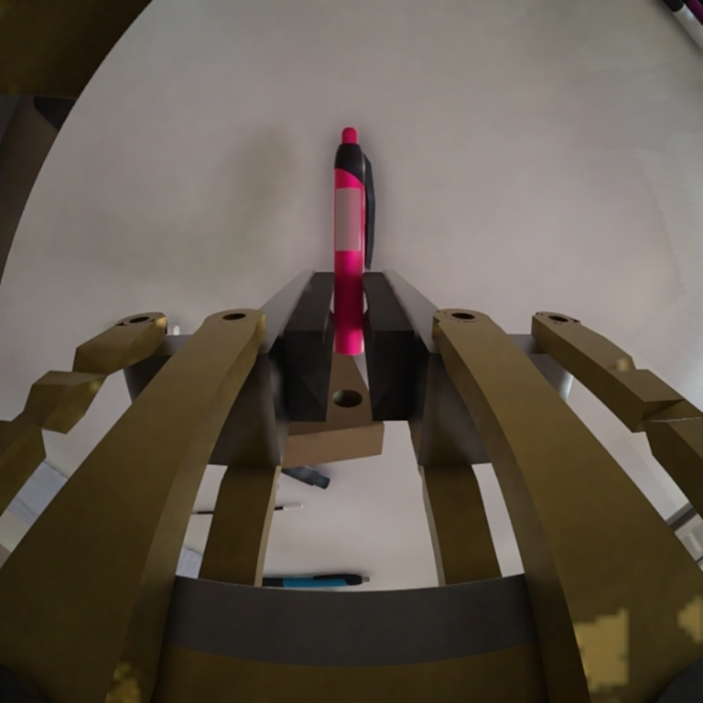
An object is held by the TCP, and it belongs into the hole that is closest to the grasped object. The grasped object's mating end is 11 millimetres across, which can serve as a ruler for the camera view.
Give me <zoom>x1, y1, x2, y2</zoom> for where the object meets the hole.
<zoom>270, 250, 470, 450</zoom>
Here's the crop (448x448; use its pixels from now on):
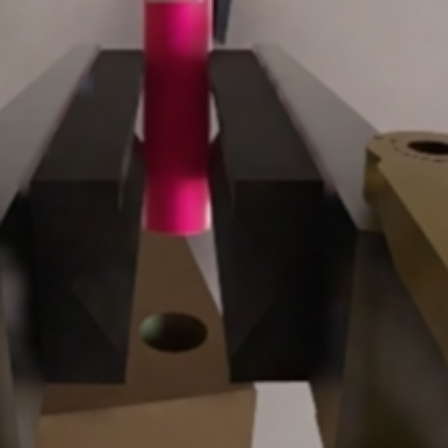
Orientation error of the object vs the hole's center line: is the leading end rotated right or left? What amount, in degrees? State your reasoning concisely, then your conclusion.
Leading end at (176, 225)
30 mm back along its center line: (177, 45)
If it were straight, that would be at (180, 53)
The difference has a component of 3.4 px left
At about 6.42 px/mm, that's 3.4 / 6.42 = 0.5 mm
Its back end leans asin(0.5 / 30) = 1° that way, so its leading end points right
=> 1° right
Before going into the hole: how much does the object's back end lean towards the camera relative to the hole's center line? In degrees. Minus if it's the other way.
-15
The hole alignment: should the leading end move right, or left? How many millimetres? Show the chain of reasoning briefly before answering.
Leading end at (176, 225), hole at (173, 331)
Gap along the axis ≈ 22.3 mm
Pushed straight in, it lands at (174, 332)
Its miss has a component of 0.9 px right
Scale that way ≈ 5.52 px/mm
Offset = 0.9 / 5.52 = 0.2 mm
=> 0.2 mm left
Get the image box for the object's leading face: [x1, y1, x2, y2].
[143, 218, 209, 234]
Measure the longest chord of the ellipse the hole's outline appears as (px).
69
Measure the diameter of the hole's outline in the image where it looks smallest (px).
41
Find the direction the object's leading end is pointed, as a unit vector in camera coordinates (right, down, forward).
[0.00, 0.97, 0.25]
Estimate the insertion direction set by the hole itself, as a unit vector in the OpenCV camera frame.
[-0.02, 0.87, 0.49]
